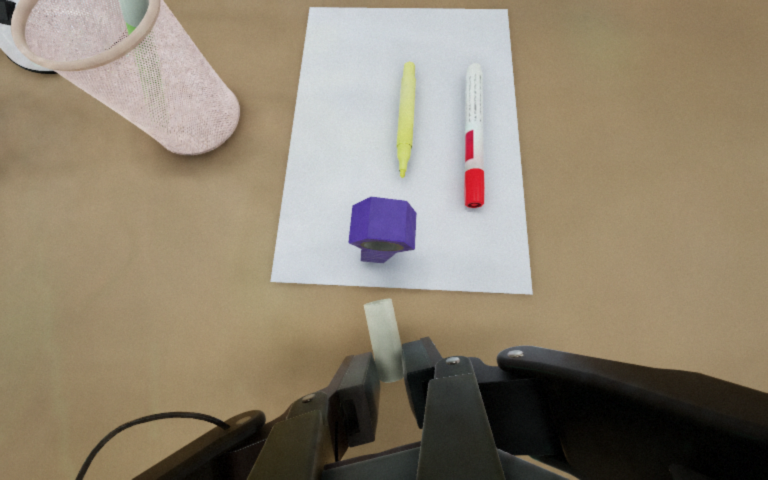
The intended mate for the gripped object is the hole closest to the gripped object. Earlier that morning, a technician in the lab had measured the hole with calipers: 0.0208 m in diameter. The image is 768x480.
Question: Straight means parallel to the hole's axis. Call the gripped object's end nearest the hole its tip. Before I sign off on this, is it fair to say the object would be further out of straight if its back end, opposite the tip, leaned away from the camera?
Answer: Yes

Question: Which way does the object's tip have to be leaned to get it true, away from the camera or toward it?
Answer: Away

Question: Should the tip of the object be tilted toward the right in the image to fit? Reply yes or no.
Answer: yes

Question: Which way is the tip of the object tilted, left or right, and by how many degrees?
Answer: Left, 16.7 degrees

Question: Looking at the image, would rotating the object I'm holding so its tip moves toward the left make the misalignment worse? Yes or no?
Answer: Yes
